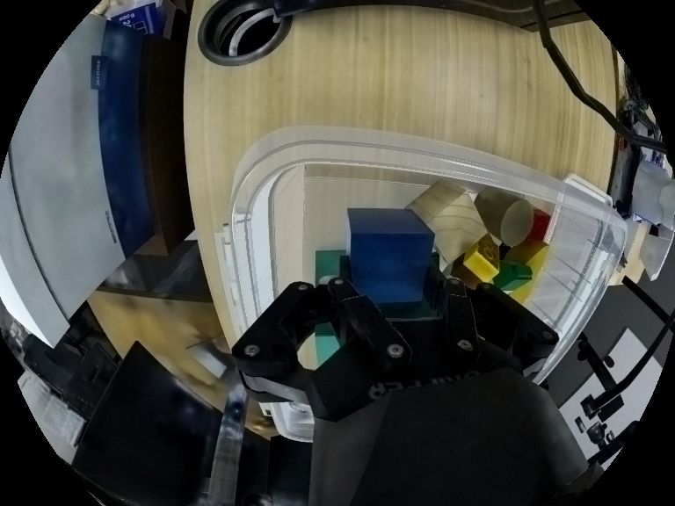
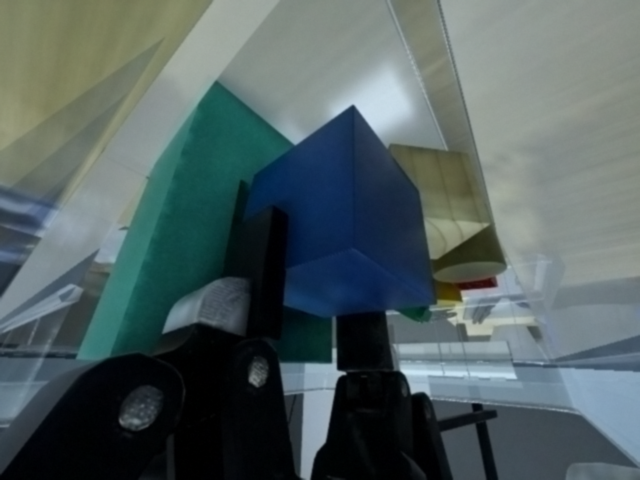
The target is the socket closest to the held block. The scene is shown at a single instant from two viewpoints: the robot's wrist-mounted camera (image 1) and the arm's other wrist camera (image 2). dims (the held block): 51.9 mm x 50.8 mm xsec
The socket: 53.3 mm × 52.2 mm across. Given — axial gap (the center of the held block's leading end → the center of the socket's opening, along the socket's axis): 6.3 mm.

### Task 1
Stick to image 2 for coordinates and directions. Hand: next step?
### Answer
Roll the held block 4 degrees counterclockwise, as seen from its back end. Then push it straight in.
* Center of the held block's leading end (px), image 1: (380, 282)
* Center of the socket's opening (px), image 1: (379, 288)
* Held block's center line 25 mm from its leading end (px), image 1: (383, 254)
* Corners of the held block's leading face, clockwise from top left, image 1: (346, 266), (404, 265), (421, 301), (348, 303)
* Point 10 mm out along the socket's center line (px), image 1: (380, 278)
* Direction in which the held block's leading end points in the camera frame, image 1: [0.00, 0.89, 0.46]
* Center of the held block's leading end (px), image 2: (290, 249)
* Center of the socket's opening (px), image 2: (281, 251)
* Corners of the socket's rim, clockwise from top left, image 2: (240, 179), (319, 225), (317, 316), (217, 296)
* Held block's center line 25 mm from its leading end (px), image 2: (333, 233)
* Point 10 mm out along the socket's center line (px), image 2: (295, 246)
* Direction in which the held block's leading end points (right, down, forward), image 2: [-0.76, 0.27, 0.60]
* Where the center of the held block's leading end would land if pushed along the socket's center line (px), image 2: (281, 252)
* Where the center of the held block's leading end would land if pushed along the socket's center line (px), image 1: (379, 288)
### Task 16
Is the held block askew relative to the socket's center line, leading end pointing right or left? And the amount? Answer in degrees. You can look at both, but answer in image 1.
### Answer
0 degrees
